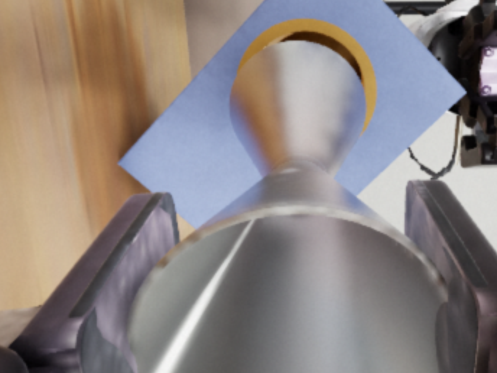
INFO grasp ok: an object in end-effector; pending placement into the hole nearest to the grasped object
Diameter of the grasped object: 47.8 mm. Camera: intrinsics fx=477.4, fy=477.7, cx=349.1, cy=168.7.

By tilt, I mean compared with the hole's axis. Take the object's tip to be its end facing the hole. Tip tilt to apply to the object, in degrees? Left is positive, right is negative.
-5°

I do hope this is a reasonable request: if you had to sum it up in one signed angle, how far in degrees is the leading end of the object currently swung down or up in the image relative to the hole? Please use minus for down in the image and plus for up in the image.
+6°

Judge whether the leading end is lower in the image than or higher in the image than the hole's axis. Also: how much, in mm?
2.0 mm lower
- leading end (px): [298, 110]
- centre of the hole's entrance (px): [306, 92]
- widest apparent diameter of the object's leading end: 137 px
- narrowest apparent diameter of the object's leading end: 132 px
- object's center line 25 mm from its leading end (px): [298, 132]
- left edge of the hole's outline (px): [247, 92]
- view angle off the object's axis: 15°
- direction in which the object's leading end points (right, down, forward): [-0.10, -0.38, 0.92]
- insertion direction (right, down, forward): [-0.01, -0.29, 0.96]

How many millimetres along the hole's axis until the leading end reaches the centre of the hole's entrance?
Hard to tell when looking along the axis: roughly 27 to 48 mm. A side view would help.
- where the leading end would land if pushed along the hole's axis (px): [305, 97]
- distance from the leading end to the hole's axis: 2.1 mm
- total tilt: 8°
